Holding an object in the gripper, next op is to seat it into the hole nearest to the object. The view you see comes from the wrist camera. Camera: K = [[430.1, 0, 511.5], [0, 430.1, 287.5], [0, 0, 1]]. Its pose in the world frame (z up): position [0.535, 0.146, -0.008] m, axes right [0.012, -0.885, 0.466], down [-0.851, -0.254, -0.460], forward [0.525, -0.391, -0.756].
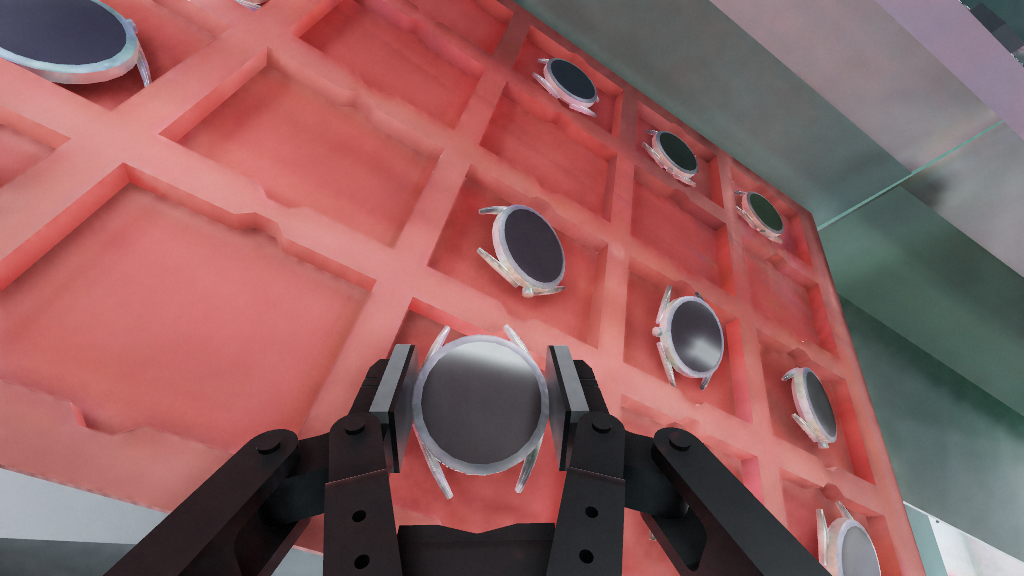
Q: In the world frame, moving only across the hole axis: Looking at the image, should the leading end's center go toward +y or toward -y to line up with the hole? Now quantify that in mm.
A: -y, 9.8 mm
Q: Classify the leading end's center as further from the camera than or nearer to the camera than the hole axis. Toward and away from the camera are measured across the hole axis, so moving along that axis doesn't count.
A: Nearer
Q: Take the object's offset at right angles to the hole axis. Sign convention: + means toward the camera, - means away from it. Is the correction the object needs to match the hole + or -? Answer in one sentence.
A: The correction is -.
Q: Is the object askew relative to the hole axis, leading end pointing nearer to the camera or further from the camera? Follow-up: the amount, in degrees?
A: Further, 19.1°
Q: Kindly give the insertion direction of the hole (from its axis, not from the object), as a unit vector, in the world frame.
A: [0.00, 0.00, -1.00]
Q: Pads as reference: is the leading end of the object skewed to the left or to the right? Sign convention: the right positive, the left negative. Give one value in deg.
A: -5.5
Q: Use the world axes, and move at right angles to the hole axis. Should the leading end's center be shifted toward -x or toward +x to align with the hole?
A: -x
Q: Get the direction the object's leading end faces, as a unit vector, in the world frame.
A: [0.11, -0.32, -0.94]
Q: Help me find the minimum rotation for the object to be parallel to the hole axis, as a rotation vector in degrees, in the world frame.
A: [19, 6, 0]
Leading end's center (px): [479, 405]
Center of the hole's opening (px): [490, 422]
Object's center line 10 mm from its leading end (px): [482, 399]
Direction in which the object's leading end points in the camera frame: [-0.15, 0.42, 0.89]
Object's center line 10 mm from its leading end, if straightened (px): [492, 397]
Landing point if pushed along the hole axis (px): [466, 413]
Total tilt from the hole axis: 19.8°
